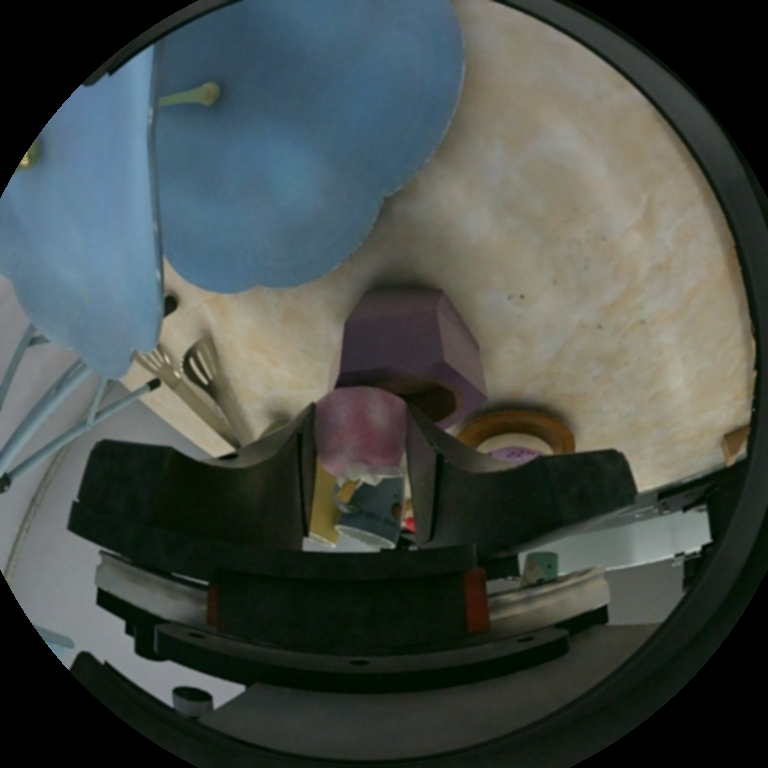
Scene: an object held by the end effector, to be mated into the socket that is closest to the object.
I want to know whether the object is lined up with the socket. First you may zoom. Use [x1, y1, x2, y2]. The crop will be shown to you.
[190, 250, 550, 610]
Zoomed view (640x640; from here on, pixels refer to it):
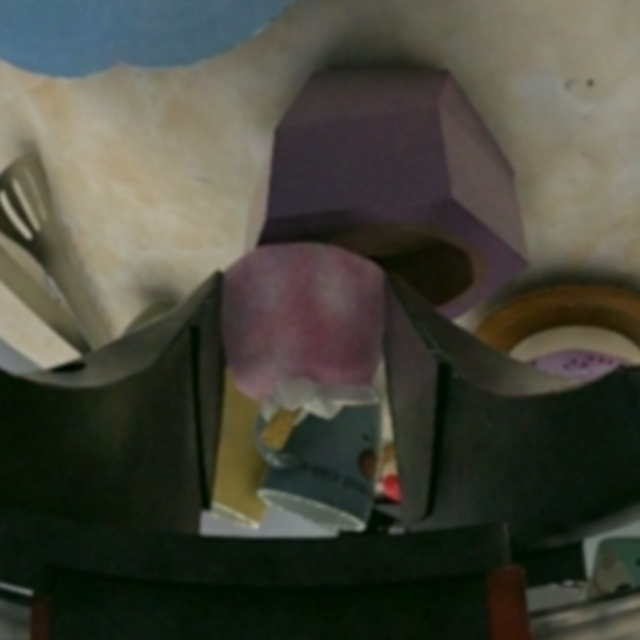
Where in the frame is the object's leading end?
[304, 291]
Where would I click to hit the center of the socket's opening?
[380, 281]
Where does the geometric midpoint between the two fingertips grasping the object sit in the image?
[303, 266]
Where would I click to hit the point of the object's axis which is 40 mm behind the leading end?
[301, 416]
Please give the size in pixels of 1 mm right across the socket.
3.2
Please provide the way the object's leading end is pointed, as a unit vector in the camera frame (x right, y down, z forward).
[-0.02, -0.80, 0.59]
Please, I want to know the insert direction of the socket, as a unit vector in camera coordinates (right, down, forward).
[0.00, -0.86, 0.51]
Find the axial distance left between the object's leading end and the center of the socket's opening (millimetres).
4 mm
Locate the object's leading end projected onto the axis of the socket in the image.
[380, 292]
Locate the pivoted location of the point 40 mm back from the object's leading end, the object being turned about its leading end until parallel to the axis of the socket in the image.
[300, 420]
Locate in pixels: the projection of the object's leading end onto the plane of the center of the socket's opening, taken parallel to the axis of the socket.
[304, 280]
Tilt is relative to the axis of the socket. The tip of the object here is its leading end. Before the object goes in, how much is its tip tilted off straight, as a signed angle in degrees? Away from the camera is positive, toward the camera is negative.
+5.9°
